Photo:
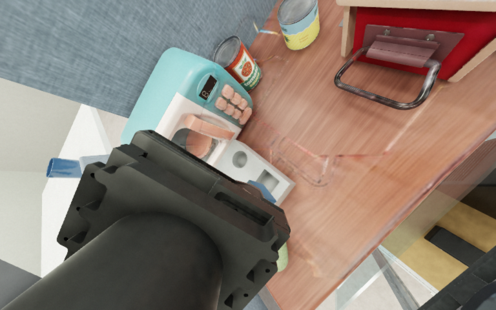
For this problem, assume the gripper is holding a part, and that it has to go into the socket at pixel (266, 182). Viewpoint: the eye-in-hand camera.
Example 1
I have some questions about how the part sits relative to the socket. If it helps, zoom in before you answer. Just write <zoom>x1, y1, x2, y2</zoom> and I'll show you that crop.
<zoom>220, 160, 320, 260</zoom>
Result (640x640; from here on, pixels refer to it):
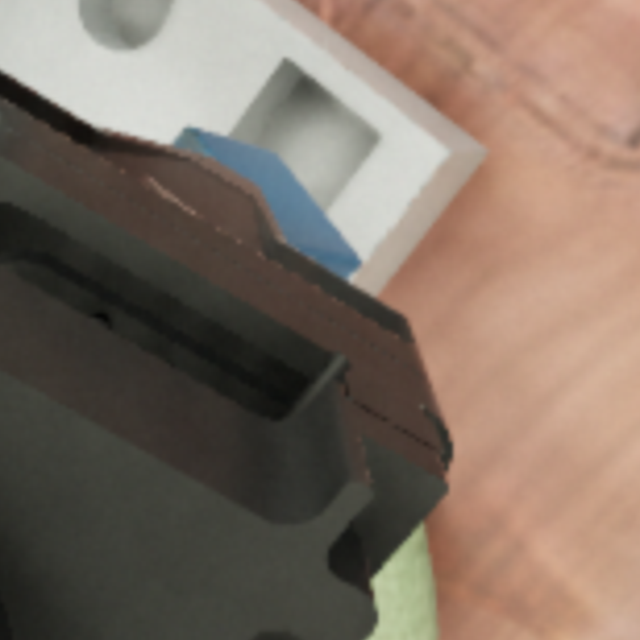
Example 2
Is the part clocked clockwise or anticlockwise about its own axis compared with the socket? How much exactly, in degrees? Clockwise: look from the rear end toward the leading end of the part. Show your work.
Across its leading end, its midline runs from [222, 309] to [319, 203]
Matched to the socket, that would run from [226, 314] to [315, 198]
So it's rolled about 5° clockwise
=> Clockwise, 5°
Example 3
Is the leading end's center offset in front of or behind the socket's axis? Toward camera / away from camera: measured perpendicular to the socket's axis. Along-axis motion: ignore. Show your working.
Leading end at [270, 257], socket at [295, 145]
Gap along the axis ≈ 37.0 mm
Pushed straight in, it lands at [333, 242]
Its miss has a component of 25.2 px toward the viewer
Scale that way ≈ 3.89 px/mm
Offset = 25.2 / 3.89 = 6.5 mm
=> In front
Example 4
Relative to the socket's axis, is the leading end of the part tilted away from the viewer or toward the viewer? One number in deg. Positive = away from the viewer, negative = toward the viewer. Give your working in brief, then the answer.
Leading end at [270, 257]
10 mm back along its center line: [241, 252]
If it were straight, that would be at [249, 262]
The difference has a component of 6.8 px away from the viewer
At about 4.63 px/mm, that's 6.8 / 4.63 = 1.5 mm
Its rear end leans asin(1.5 / 10) = 9° that way, so its leading end points toward the viewer
=> -9
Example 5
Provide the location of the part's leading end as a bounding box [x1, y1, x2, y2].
[185, 149, 367, 373]
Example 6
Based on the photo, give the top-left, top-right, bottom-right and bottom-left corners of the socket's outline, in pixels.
[285, 55], [384, 135], [306, 239], [214, 153]
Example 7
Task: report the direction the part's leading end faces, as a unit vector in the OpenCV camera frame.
[0.62, 0.31, 0.72]
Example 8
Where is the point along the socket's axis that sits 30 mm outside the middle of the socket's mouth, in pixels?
[242, 144]
